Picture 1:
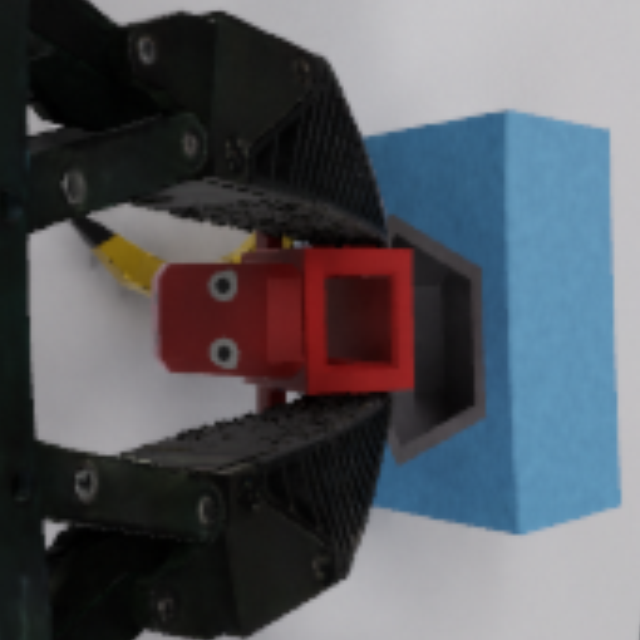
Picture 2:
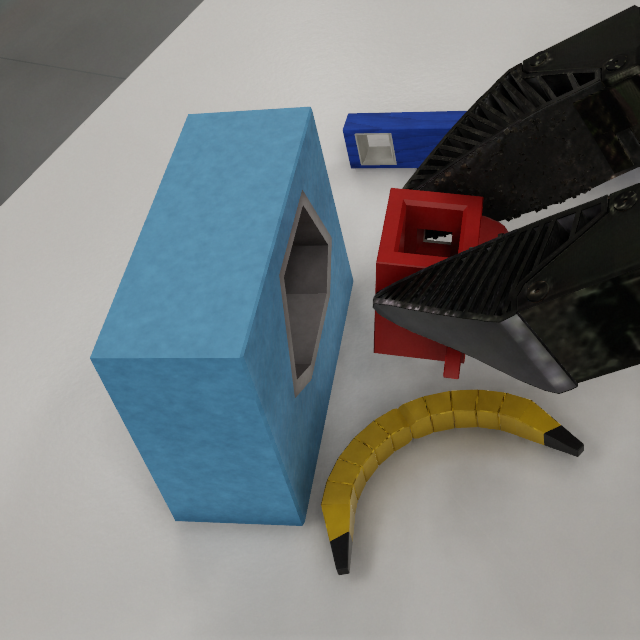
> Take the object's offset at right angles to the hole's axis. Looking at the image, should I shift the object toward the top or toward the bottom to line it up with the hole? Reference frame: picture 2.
Shift it toward the bottom of the image.
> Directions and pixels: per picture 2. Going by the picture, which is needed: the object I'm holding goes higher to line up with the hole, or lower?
lower
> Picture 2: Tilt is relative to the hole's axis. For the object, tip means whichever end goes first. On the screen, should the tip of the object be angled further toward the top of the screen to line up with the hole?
No
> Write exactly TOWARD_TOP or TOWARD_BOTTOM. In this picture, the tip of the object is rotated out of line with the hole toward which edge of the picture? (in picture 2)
TOWARD_TOP
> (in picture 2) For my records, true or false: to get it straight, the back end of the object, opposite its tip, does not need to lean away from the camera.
True
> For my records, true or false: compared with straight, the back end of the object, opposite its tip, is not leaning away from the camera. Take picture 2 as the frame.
False
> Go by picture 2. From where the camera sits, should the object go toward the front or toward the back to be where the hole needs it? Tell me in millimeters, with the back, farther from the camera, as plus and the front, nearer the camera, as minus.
+12 mm
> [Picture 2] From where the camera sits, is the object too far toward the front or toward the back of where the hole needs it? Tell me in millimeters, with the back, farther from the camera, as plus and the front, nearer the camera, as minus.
-12 mm
